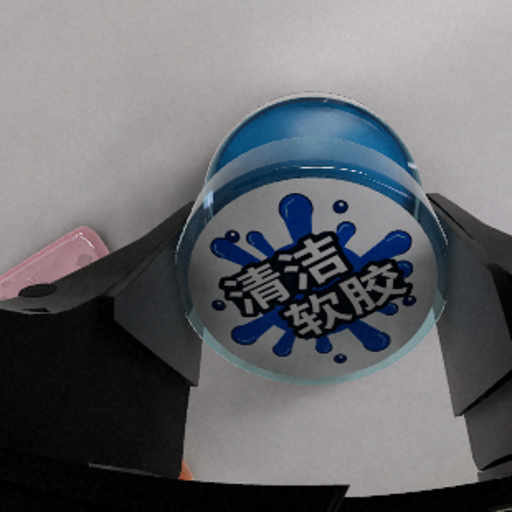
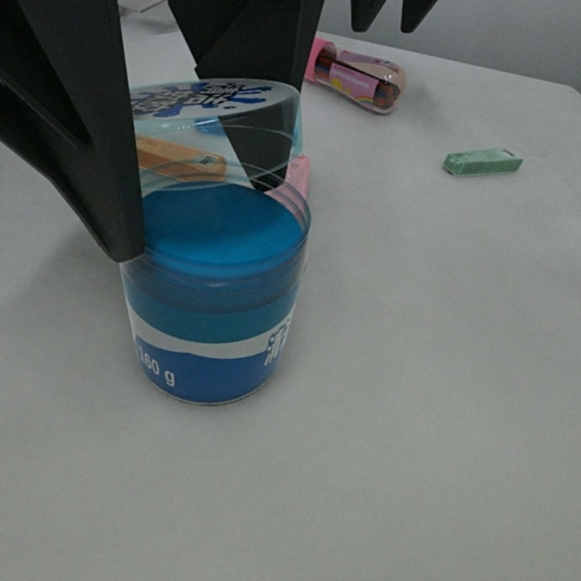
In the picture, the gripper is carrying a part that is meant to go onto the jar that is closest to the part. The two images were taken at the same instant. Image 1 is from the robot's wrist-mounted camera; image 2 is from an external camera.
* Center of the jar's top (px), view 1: (313, 208)
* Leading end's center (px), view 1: (312, 256)
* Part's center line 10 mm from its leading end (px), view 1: (313, 277)
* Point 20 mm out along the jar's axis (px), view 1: (313, 225)
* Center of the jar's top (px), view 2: (218, 203)
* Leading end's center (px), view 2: (198, 151)
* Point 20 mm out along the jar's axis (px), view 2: (221, 145)
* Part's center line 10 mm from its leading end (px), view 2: (192, 117)
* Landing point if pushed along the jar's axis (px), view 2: (198, 189)
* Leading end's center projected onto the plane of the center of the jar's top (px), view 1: (312, 241)
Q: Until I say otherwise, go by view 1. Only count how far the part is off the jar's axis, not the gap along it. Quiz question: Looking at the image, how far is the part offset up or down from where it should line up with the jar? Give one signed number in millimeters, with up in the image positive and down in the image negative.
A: -9.8 mm
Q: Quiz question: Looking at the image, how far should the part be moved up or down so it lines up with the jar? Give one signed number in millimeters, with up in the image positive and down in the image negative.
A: +9.8 mm
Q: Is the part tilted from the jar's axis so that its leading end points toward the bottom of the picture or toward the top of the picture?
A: Up
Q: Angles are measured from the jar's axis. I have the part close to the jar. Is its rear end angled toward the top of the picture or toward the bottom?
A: Bottom
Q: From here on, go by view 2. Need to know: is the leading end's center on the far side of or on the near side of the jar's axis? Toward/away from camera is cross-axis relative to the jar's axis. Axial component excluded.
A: Far side
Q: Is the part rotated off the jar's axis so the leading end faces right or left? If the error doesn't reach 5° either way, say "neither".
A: Right
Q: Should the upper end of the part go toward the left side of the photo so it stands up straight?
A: No
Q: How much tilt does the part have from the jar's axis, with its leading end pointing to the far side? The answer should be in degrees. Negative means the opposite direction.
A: -10
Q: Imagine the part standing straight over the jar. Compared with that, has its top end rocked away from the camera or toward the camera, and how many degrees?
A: Away from the camera, 10 degrees.
